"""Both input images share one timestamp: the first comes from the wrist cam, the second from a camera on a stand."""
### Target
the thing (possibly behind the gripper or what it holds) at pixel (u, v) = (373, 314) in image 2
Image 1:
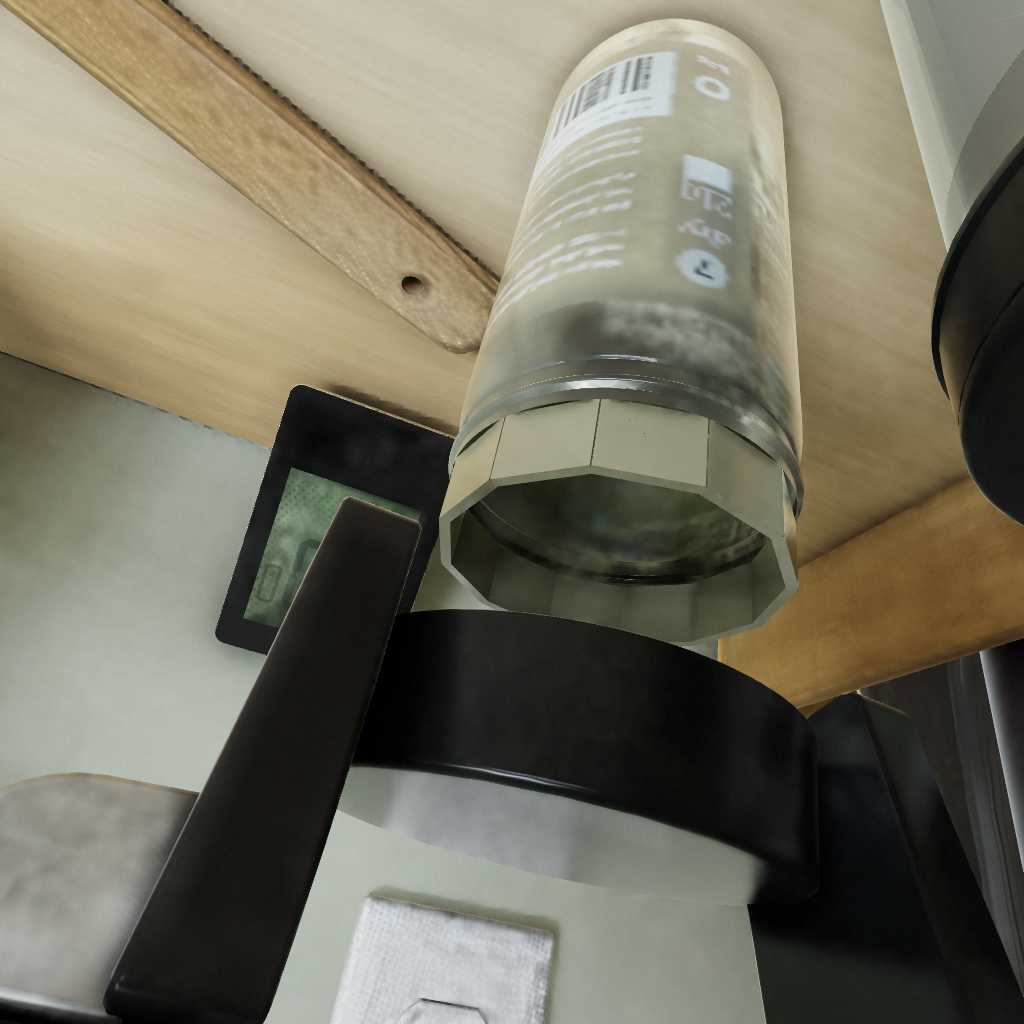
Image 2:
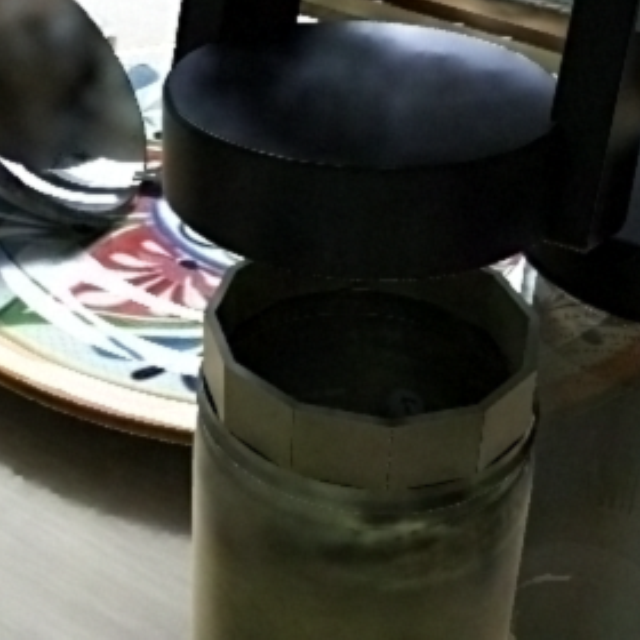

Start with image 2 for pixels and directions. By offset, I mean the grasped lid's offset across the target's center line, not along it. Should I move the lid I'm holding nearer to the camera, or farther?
I should move it nearer.

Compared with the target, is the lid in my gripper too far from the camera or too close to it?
It's too far from the camera.

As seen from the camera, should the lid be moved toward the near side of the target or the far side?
near

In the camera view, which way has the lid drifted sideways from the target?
To the left

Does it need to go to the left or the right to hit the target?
right
